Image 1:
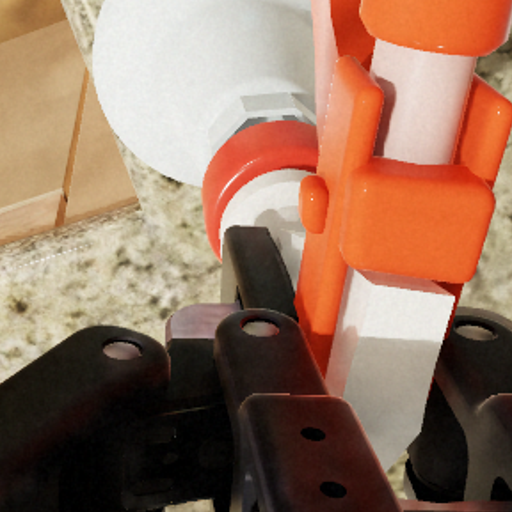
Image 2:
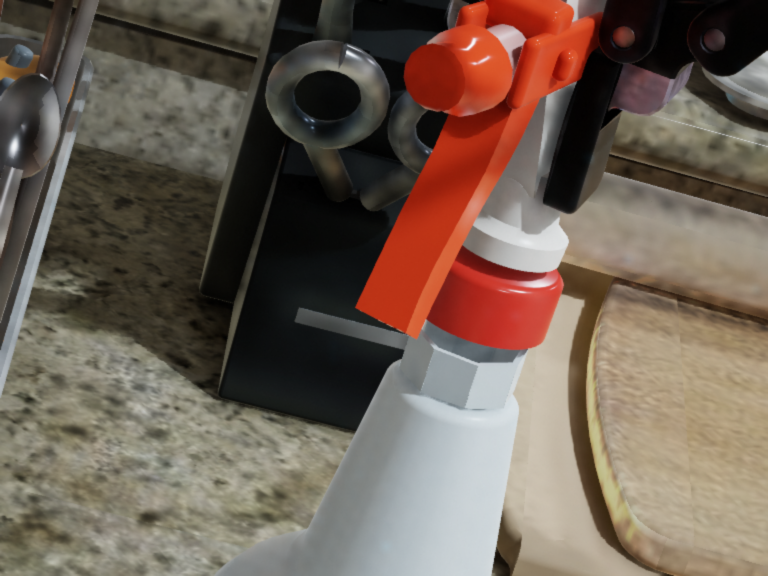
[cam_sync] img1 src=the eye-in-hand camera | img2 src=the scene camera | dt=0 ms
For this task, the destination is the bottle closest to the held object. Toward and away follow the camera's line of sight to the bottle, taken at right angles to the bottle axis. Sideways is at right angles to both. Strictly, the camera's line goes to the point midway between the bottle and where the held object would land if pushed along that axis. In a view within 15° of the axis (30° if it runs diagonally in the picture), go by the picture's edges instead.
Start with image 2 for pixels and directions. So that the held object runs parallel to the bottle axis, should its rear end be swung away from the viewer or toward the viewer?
Toward

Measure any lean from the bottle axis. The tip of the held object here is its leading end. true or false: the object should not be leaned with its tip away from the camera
false
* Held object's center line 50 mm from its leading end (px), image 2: [545, 116]
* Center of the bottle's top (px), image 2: [470, 336]
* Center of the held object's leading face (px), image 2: [477, 313]
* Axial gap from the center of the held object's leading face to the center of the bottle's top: 3.8 mm

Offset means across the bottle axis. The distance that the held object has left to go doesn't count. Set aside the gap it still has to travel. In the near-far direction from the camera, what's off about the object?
It's too far from the camera.

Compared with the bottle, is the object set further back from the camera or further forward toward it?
Further back
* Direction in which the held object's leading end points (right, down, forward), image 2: [-0.29, 0.88, 0.38]
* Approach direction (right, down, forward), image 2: [-0.27, 0.87, 0.42]
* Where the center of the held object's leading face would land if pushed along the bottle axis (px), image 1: [276, 185]
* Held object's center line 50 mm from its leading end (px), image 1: [319, 322]
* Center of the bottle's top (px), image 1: [272, 165]

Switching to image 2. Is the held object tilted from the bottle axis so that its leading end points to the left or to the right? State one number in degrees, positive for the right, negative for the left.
-1

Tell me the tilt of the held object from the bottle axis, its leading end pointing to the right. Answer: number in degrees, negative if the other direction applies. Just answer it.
-1
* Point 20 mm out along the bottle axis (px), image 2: [495, 260]
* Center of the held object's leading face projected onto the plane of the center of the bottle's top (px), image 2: [472, 328]
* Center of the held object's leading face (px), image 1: [278, 191]

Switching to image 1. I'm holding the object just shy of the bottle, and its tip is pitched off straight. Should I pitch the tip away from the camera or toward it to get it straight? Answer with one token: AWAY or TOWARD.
AWAY

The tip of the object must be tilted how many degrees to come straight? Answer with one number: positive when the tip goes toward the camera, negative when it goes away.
-2°
